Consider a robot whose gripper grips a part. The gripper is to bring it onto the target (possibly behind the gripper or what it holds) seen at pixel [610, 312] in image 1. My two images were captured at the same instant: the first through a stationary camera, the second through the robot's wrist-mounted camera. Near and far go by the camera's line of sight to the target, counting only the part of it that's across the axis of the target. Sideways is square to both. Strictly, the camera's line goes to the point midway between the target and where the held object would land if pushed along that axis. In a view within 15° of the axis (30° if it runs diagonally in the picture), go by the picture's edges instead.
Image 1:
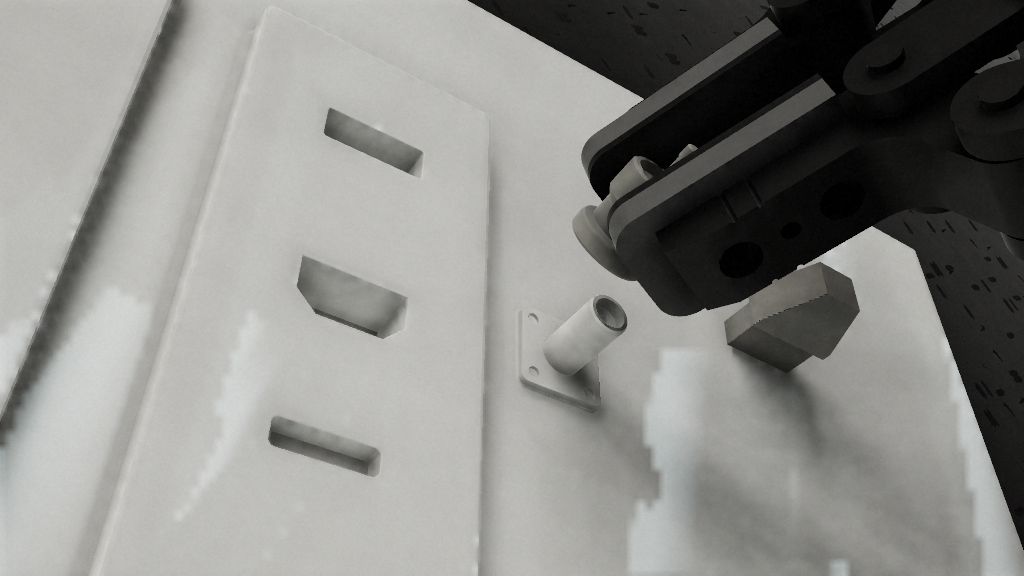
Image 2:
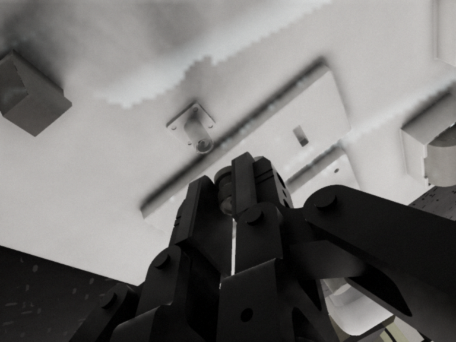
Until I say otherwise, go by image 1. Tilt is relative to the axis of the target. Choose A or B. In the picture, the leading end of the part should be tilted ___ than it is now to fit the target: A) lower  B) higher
B
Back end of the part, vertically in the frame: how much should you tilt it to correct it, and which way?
3°, down
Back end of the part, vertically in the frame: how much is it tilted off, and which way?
3°, up
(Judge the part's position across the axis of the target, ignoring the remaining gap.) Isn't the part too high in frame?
Yes
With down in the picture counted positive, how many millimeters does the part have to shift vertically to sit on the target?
8.5 mm
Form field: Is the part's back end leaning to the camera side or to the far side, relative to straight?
The back end leans 15° to the far side.
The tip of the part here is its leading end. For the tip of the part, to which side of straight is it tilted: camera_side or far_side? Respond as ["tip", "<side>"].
["tip", "camera_side"]
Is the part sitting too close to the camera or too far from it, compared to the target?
Too close
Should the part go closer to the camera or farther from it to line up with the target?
Farther
